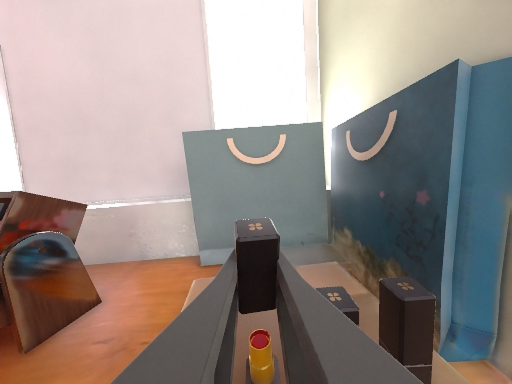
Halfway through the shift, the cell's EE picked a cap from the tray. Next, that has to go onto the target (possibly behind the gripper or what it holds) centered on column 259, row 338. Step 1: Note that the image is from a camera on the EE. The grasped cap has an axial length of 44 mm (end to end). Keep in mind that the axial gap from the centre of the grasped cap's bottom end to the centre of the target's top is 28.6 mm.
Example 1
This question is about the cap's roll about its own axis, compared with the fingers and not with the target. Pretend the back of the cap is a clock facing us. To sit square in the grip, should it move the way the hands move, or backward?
It should move the way the hands move, 8°.
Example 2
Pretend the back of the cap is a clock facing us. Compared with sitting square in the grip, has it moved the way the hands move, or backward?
It has moved backward, 8°.
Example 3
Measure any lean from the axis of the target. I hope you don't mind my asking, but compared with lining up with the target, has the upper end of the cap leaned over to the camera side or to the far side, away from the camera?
Camera side
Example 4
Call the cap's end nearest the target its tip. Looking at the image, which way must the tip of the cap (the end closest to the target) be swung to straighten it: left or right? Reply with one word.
right
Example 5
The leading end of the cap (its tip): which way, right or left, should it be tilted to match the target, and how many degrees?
Right, 3°
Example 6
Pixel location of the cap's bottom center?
[255, 295]
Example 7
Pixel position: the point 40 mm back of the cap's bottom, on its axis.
[255, 233]
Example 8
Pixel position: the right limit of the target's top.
[270, 337]
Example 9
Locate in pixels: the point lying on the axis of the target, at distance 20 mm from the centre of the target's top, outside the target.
[257, 308]
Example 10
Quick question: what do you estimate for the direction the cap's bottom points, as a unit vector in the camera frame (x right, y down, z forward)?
[0.01, 0.95, 0.30]
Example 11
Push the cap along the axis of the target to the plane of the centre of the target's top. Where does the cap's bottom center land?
[259, 339]
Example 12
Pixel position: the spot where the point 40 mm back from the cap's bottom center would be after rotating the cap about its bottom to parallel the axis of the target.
[250, 227]
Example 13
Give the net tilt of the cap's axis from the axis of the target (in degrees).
11°
